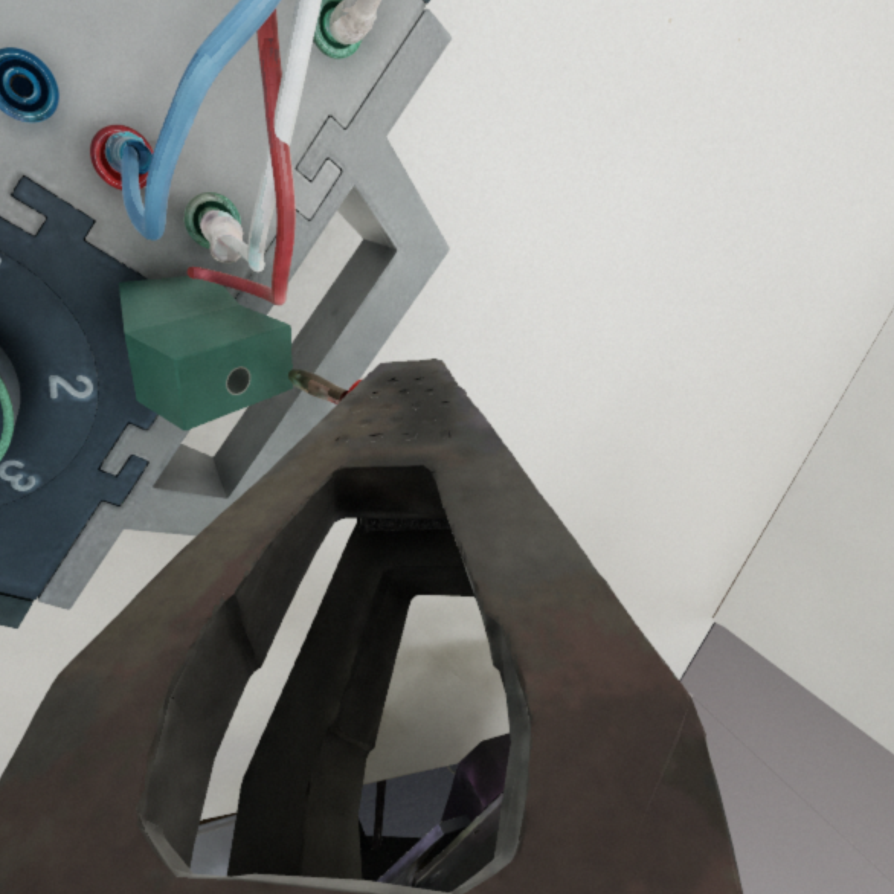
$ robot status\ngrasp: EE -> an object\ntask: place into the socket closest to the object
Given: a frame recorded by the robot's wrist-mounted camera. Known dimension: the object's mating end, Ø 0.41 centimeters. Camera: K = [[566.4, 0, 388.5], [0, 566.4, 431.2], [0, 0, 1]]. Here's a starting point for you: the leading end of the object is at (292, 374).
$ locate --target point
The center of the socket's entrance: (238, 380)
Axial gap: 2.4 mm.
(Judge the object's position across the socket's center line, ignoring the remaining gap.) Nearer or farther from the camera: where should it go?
nearer

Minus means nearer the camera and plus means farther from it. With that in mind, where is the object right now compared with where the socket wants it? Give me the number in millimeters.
+10 mm

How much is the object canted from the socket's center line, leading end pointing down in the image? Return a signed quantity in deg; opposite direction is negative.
0
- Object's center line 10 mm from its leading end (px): (327, 391)
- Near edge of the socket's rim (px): (229, 376)
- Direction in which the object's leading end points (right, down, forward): [-0.76, -0.37, 0.54]
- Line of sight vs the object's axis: 46°
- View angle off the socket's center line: 42°
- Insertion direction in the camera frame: [-0.76, -0.36, 0.53]
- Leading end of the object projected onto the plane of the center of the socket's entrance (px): (284, 371)
